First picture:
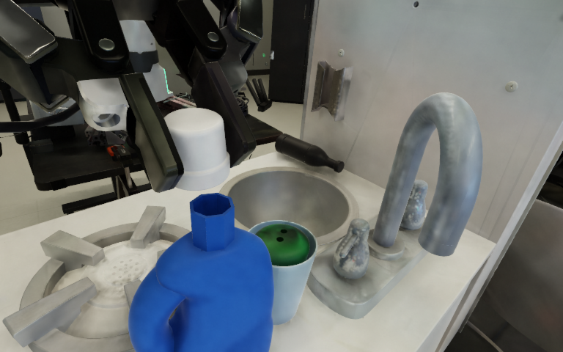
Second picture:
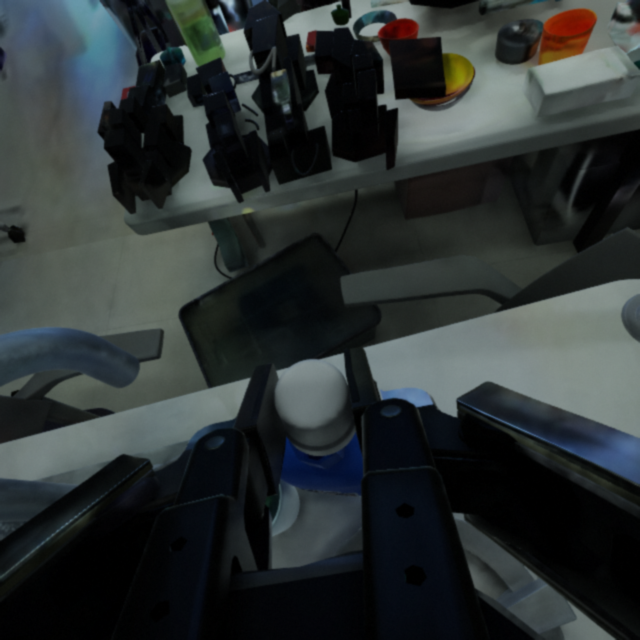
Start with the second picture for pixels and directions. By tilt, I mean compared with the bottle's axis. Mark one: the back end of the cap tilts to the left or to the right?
right
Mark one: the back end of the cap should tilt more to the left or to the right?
left
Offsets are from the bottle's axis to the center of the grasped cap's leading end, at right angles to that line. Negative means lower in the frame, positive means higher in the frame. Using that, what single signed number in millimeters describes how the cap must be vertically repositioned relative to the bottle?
-3.1 mm
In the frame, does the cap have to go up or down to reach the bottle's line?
It has to go down in the frame.
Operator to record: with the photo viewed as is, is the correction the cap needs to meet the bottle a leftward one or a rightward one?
Leftward
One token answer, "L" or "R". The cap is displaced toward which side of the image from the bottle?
R
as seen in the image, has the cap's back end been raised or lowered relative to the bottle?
it's been raised.
